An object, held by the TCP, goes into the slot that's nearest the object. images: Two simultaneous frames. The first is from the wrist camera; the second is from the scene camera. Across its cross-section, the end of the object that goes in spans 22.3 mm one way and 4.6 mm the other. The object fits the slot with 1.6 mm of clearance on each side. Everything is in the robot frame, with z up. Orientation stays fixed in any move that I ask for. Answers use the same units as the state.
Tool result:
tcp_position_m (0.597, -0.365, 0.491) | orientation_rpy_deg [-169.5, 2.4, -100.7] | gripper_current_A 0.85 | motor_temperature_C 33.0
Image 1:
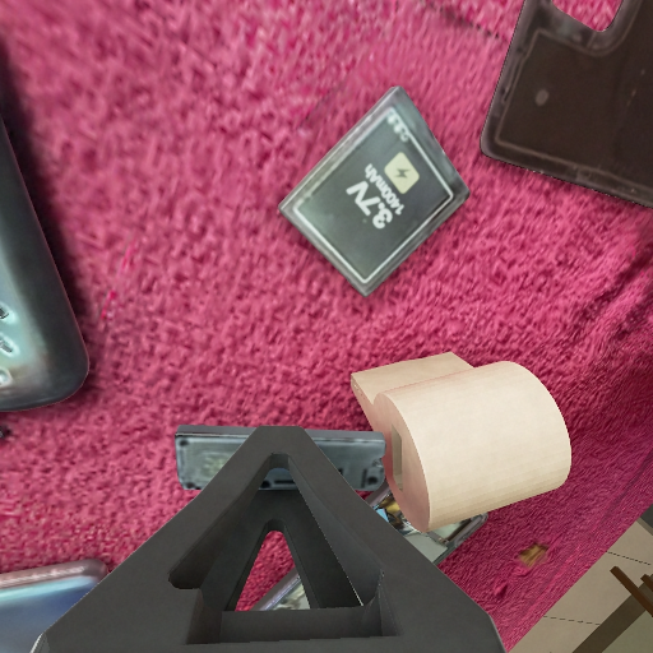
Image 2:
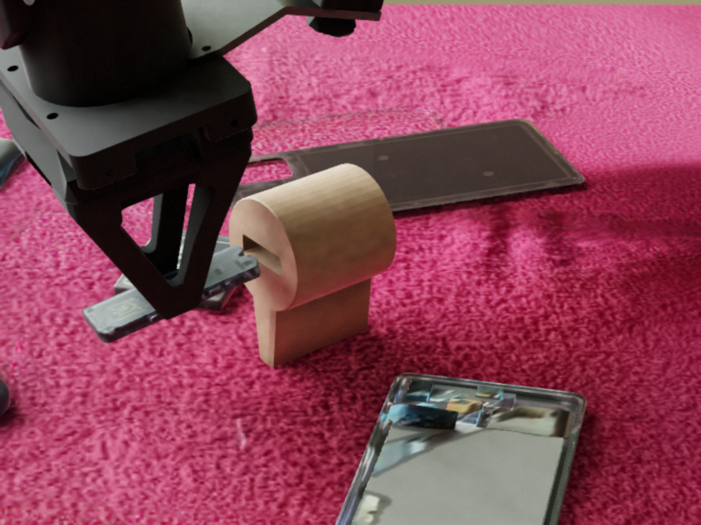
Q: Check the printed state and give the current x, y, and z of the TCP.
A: (0.597, -0.365, 0.491)
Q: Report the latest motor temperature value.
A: 33.0 C
